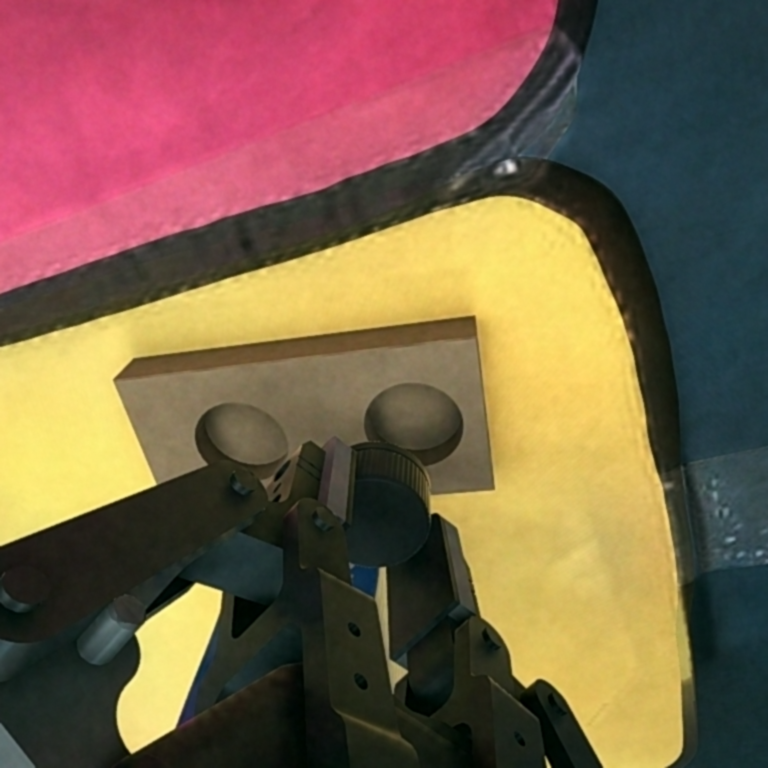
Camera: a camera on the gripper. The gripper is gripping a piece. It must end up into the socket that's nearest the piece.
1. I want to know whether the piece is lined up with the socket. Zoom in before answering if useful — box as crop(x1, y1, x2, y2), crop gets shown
crop(280, 340, 540, 600)
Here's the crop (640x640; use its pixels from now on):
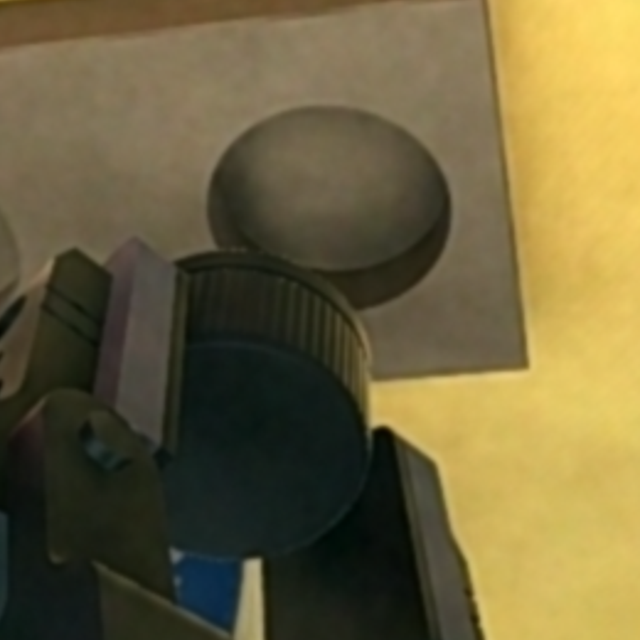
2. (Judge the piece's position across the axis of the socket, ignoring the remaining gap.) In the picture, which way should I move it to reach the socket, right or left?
right
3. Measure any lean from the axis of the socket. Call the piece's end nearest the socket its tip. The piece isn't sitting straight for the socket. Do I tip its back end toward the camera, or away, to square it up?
Away
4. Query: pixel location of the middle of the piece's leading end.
(237, 360)
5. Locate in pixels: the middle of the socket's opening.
(328, 212)
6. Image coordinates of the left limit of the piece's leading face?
(106, 346)
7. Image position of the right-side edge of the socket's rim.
(450, 228)
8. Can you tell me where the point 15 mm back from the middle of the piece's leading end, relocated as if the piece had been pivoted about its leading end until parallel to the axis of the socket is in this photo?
(223, 448)
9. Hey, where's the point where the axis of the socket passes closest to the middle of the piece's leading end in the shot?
(313, 367)
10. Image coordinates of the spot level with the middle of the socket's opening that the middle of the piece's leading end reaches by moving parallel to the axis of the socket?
(262, 208)
